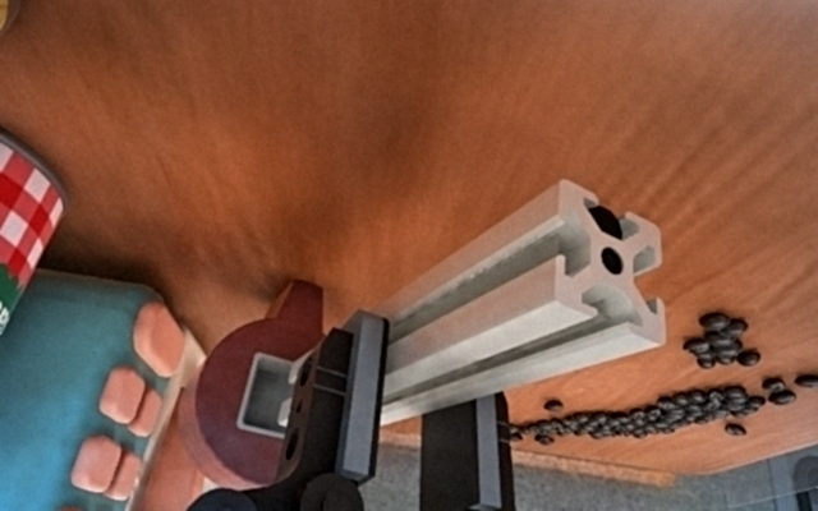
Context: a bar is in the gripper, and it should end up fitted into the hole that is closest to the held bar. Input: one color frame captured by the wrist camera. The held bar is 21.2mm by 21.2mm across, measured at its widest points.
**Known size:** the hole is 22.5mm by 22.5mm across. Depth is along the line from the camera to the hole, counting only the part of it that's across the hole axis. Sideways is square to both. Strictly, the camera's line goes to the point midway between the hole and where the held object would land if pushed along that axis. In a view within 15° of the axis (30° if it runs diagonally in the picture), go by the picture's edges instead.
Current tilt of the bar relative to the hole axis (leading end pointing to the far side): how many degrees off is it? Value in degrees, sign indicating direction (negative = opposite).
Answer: +1.4

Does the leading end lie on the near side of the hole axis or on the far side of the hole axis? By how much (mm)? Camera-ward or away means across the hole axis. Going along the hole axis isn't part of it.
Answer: 7.8 mm to the far side

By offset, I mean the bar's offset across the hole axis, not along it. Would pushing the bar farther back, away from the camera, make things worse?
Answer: Yes

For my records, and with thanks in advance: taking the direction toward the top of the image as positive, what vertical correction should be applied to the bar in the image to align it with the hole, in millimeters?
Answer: +5.8 mm

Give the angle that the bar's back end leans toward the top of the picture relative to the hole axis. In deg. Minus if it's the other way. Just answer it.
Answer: -0.8
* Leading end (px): (315, 399)
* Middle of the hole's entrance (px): (283, 397)
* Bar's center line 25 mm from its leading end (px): (343, 386)
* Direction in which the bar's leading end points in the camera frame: [-0.47, 0.36, 0.81]
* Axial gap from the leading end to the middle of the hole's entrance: 4.5 mm
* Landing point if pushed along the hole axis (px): (310, 402)
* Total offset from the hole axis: 9.7 mm
